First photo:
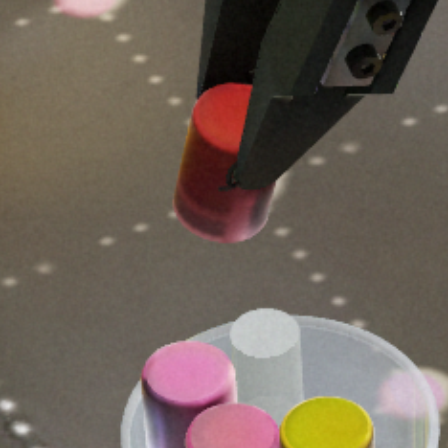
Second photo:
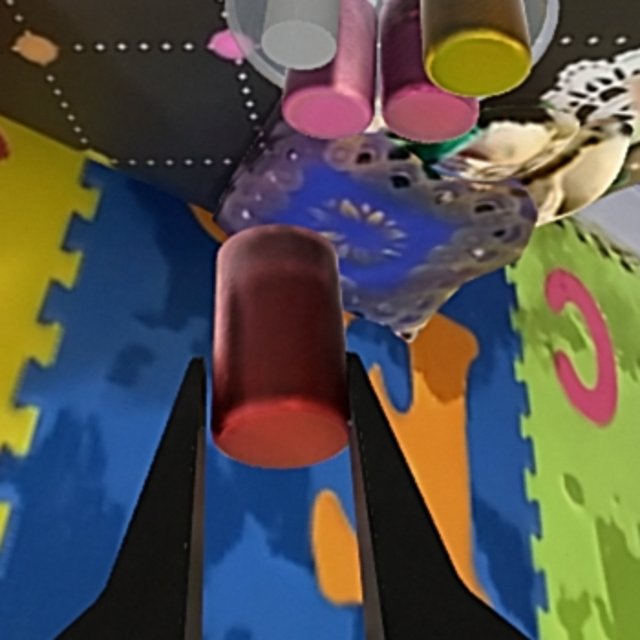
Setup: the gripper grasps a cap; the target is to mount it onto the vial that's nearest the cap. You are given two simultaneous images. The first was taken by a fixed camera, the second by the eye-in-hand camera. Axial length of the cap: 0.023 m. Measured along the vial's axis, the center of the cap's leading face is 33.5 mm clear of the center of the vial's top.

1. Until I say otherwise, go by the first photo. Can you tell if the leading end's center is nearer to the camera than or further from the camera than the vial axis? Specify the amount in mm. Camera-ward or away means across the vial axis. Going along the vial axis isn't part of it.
1.9 mm nearer

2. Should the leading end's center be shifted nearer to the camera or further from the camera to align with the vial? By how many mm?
1.9 mm further

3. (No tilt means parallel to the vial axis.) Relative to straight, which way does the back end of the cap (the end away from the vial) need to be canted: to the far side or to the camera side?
Far side

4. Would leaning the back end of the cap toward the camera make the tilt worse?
Yes

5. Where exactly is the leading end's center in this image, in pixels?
[220, 207]

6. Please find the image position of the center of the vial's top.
[264, 332]

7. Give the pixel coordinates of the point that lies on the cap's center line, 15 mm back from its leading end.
[233, 148]

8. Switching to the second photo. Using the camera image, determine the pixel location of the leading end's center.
[277, 260]

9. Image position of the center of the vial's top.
[298, 45]

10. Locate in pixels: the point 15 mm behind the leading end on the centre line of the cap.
[280, 368]

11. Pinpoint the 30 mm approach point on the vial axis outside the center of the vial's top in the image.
[279, 214]

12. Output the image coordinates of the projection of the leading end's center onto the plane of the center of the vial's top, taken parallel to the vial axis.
[297, 70]

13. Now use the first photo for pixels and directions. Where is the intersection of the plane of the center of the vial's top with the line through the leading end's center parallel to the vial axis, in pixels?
[230, 342]

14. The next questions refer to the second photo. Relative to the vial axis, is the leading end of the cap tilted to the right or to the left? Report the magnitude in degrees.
7° left

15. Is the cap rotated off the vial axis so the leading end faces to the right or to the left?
Left
